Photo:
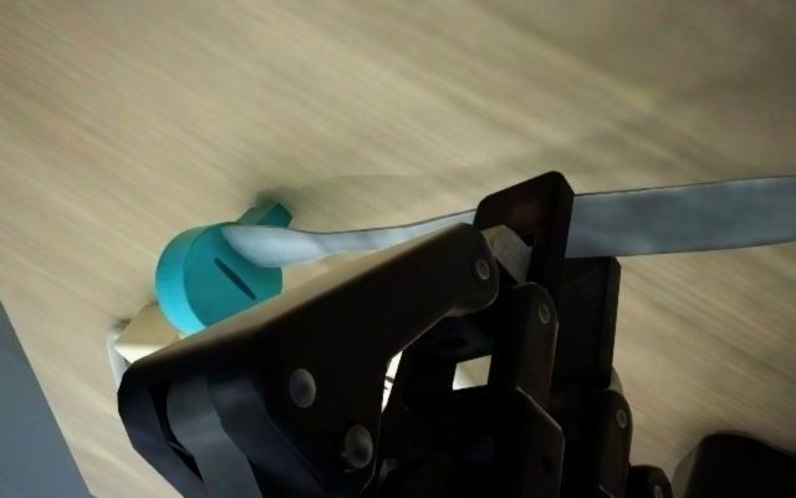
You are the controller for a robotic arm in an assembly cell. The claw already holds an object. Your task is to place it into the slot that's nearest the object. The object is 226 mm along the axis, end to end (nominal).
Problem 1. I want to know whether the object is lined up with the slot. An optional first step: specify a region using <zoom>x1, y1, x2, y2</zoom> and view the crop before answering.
<zoom>150, 110, 360, 320</zoom>
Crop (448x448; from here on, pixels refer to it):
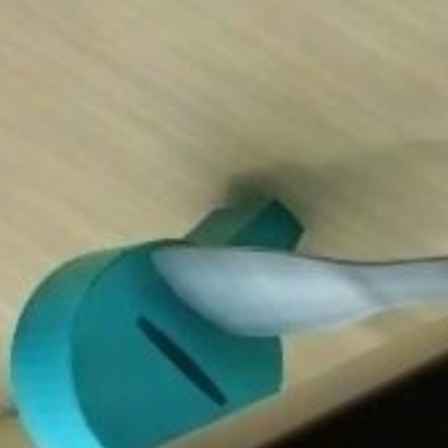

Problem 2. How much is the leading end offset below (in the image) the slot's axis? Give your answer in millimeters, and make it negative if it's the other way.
-12.3

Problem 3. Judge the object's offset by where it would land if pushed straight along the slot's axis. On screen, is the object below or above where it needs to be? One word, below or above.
above

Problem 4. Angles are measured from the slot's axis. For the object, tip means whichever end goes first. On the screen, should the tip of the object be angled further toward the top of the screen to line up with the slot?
No

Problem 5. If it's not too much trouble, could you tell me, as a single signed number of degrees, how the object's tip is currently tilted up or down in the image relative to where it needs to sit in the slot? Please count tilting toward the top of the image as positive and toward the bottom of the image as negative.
+2°

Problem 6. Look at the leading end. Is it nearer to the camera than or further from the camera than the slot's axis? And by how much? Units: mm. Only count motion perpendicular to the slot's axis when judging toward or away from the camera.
nearer, 0.1 mm

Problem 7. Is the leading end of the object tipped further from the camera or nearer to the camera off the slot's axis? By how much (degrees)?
further, 3 degrees

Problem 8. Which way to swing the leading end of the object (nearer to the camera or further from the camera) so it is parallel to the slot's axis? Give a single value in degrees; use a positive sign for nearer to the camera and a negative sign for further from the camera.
3
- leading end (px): (180, 292)
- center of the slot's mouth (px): (182, 361)
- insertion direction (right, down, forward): [-0.69, 0.07, 0.72]
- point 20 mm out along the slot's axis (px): (246, 355)
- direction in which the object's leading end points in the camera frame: [-0.65, 0.03, 0.76]
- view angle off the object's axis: 29 degrees
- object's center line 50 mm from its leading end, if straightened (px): (354, 268)
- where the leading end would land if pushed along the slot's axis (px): (174, 293)
